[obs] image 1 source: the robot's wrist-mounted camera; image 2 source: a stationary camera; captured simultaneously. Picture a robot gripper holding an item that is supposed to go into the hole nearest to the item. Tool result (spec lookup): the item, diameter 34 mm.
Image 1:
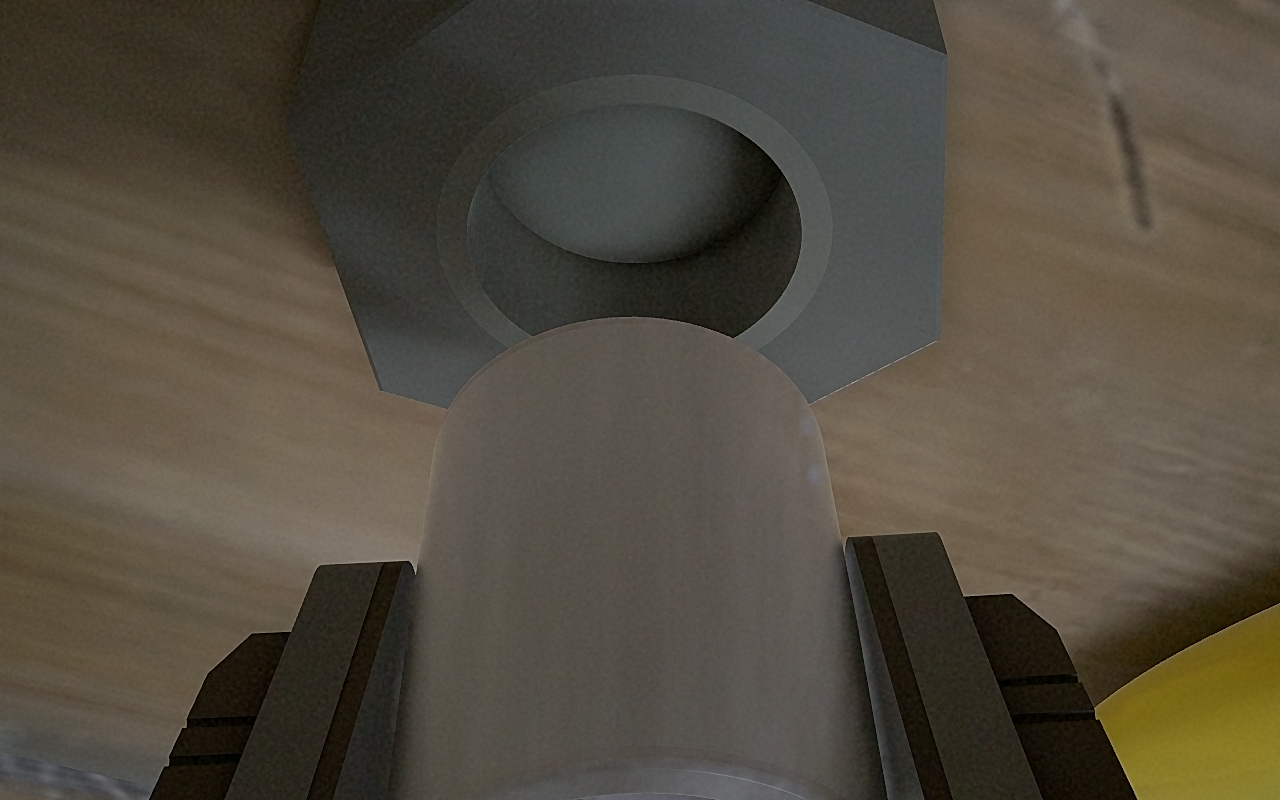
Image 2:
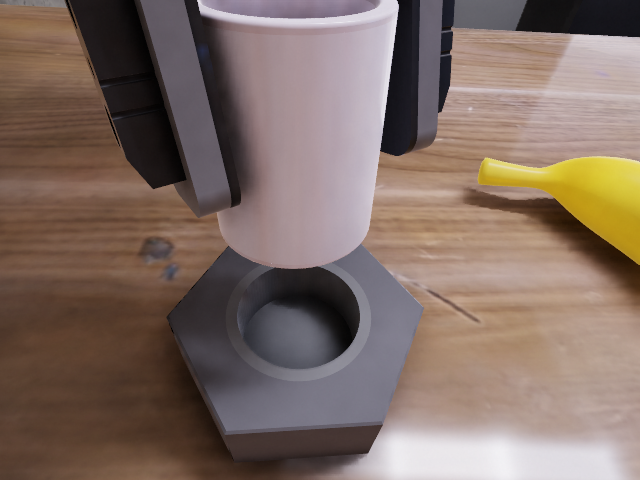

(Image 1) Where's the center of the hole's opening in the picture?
[634, 243]

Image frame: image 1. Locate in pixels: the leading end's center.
[629, 472]

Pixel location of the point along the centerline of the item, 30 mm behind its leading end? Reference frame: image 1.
[635, 754]

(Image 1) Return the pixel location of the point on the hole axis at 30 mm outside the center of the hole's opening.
[633, 456]

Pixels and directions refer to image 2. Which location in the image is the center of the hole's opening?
[299, 311]

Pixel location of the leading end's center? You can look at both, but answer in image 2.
[295, 217]

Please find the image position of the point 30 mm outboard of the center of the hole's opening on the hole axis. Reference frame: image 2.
[302, 240]

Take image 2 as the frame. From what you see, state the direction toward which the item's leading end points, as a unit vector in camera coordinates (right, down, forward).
[-0.02, 0.76, 0.65]

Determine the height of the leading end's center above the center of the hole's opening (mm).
34.8 mm

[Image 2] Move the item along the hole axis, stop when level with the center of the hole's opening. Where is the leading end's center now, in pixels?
[293, 303]

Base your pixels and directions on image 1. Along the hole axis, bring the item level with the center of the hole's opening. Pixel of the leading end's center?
[630, 219]

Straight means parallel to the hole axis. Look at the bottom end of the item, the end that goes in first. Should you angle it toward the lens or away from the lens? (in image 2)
away

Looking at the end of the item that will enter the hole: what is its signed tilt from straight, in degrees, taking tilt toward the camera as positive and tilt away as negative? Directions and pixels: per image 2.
6°

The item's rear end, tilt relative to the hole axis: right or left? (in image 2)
left

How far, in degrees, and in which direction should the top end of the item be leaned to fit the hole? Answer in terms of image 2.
2° to the right

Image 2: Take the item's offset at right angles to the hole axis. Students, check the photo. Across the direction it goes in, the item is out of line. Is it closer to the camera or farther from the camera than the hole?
Farther

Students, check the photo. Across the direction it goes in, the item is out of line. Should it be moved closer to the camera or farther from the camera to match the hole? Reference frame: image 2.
Closer

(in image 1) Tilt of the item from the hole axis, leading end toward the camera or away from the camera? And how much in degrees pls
away, 7°

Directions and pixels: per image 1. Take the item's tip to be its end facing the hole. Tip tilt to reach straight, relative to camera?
7° toward the camera.
